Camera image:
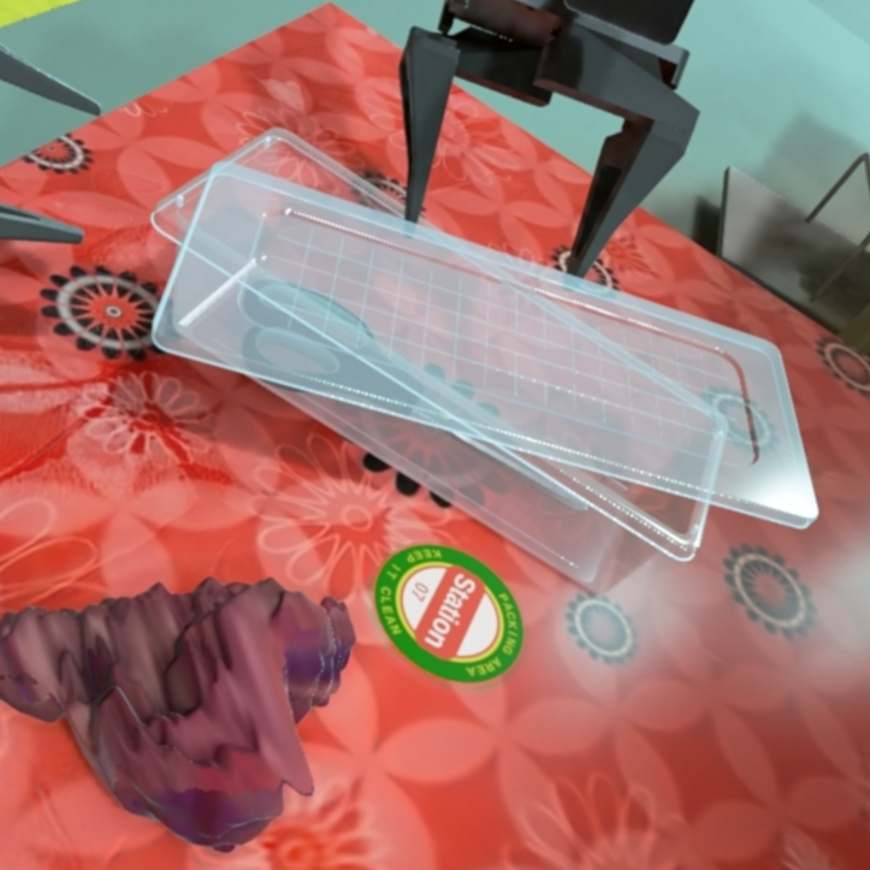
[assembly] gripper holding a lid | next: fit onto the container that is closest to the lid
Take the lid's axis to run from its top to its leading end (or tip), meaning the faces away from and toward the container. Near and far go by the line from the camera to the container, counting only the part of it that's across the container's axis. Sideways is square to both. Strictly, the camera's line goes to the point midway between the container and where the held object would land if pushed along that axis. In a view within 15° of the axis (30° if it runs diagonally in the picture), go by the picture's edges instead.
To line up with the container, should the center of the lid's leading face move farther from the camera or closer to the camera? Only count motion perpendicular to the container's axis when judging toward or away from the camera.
farther
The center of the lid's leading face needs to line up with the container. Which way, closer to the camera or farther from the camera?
farther
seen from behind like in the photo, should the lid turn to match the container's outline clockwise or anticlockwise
clockwise
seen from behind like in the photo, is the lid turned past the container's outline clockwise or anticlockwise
anticlockwise
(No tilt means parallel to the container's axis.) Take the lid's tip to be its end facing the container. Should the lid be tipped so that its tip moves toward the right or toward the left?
Its tip should move toward the left.
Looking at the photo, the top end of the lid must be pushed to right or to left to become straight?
right
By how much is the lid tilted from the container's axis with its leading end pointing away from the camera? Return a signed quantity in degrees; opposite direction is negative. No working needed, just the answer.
3.4
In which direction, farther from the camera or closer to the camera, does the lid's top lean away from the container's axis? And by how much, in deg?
closer, 3.4°
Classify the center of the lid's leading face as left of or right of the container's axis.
right
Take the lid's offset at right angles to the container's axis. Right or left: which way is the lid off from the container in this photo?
It's off to the right.
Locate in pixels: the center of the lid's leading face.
[511, 350]
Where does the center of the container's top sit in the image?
[473, 325]
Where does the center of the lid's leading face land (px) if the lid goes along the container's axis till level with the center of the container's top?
[496, 375]
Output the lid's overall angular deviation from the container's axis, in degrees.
5.1°
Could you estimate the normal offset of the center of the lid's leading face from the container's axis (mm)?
32.1 mm
